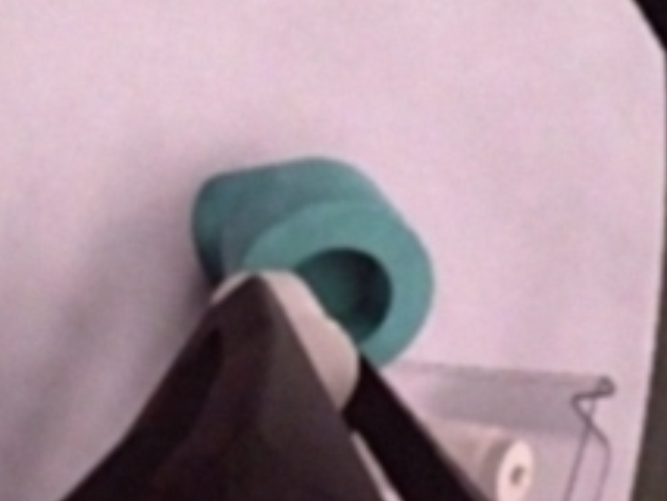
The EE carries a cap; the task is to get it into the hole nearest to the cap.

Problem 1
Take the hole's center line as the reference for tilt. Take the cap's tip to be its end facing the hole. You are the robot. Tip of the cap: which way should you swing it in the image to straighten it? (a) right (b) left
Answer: a

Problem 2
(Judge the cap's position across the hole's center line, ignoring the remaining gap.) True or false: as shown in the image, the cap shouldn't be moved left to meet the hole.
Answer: True

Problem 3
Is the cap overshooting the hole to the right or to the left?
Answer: left
